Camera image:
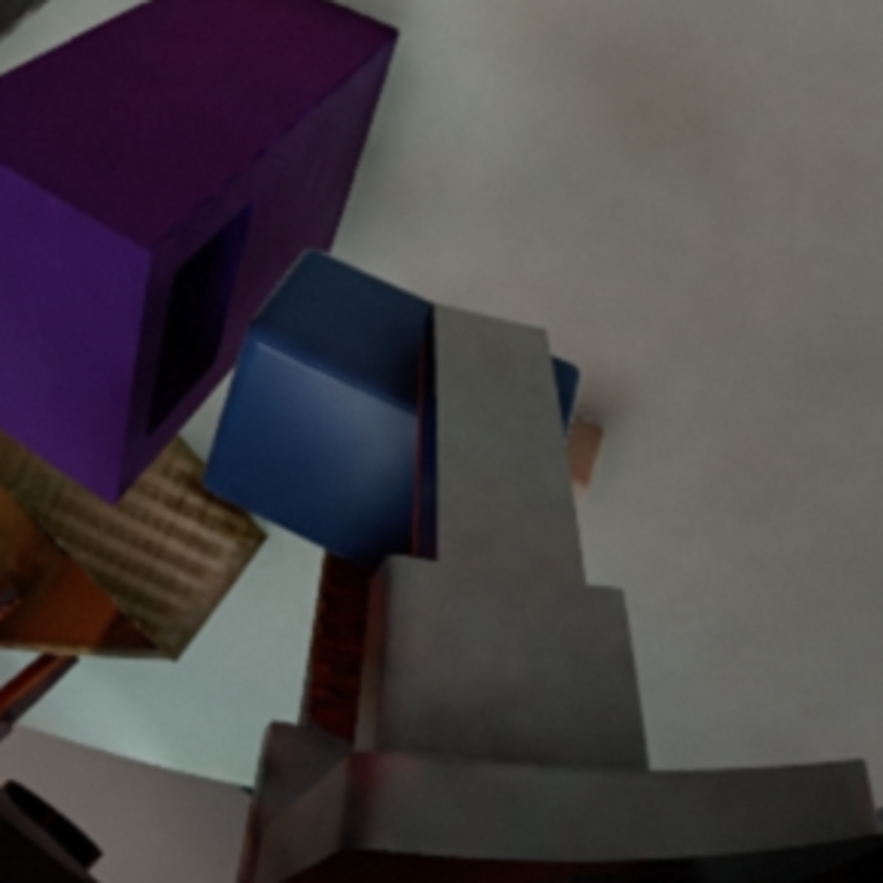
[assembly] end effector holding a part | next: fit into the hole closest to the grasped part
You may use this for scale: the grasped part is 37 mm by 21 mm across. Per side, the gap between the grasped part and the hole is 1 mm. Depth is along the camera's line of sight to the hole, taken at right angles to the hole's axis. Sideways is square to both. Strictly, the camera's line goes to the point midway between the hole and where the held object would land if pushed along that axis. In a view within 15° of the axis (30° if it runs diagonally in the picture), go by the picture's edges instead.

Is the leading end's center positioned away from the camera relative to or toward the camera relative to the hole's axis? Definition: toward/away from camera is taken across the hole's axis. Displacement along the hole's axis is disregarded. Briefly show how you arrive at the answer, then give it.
Leading end at (243, 367), hole at (197, 324)
Gap along the axis ≈ 11.5 mm
Pushed straight in, it lands at (177, 329)
Its miss has a component of 14.7 px toward the camera
Scale that way ≈ 1.87 px/mm
Offset = 14.7 / 1.87 = 7.9 mm
Answer: Toward
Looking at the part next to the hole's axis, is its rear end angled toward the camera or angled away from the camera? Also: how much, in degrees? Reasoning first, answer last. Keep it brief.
If it were straight, the part would be seen about 78° from end-on
It's seen about 80° from end-on
Its rear end leans 80 - 78 = 2° away from the camera, so its leading end points toward the camera
Answer: Away, 2°
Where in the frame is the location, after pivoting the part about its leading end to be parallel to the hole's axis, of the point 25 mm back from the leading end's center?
(397, 447)
